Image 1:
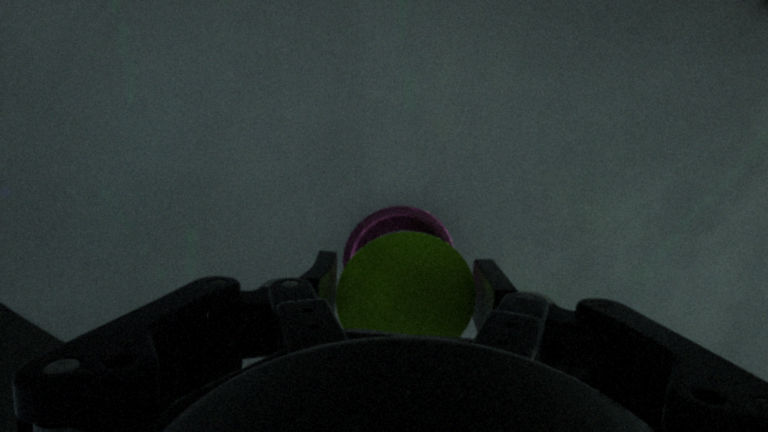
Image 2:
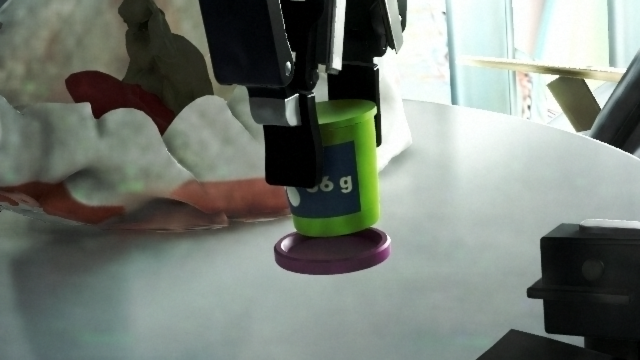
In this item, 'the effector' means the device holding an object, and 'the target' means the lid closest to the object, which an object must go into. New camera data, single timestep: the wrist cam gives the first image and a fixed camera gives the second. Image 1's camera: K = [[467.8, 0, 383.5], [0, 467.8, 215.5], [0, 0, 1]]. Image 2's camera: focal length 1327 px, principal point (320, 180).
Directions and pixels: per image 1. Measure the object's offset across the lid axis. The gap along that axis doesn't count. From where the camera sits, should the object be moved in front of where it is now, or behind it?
in front

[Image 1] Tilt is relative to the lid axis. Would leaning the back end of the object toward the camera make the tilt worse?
Yes
